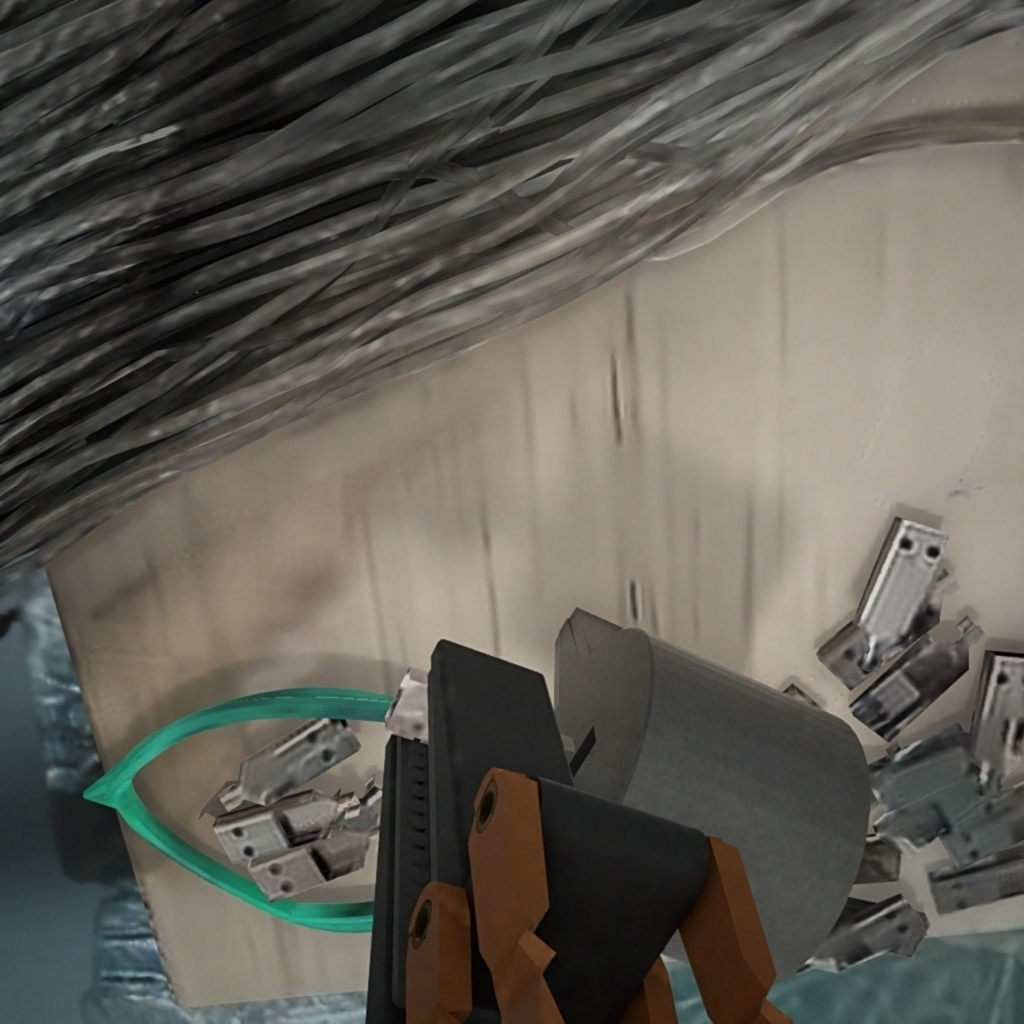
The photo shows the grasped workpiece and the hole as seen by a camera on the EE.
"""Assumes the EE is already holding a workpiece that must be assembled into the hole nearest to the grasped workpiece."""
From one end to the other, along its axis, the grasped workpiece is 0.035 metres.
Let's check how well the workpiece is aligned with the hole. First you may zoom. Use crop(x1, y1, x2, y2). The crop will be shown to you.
crop(360, 570, 660, 870)
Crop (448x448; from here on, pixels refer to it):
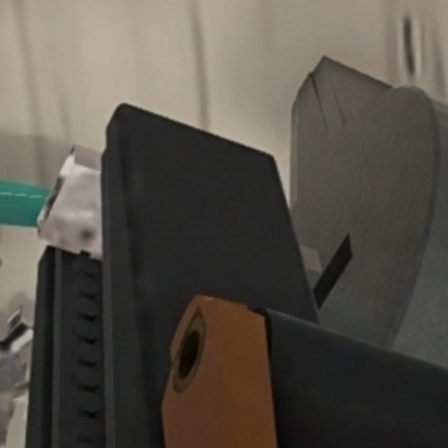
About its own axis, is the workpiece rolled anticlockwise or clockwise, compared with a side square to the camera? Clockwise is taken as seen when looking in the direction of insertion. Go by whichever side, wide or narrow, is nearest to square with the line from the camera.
clockwise
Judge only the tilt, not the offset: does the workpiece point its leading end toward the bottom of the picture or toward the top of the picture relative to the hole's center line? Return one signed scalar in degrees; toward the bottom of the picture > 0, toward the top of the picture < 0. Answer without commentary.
-5
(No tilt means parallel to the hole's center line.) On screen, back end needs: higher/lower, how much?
Higher, 5°
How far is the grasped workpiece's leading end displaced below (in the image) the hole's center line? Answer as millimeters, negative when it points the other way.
-0.5
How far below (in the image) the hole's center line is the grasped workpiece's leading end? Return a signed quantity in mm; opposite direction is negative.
-0.5
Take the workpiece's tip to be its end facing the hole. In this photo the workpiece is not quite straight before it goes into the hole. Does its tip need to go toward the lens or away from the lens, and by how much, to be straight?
Toward the lens, 3°
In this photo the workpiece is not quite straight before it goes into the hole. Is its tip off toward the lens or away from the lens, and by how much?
Away from the lens, 3°
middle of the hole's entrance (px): x=326, y=283
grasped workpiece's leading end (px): x=312, y=273
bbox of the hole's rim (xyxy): [300, 231, 352, 335]
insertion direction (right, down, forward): [0.89, 0.41, 0.19]
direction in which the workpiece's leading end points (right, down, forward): [0.91, 0.34, 0.25]
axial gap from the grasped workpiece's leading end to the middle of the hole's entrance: 2.3 mm
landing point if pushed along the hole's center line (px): x=328, y=279
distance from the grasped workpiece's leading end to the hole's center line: 0.5 mm
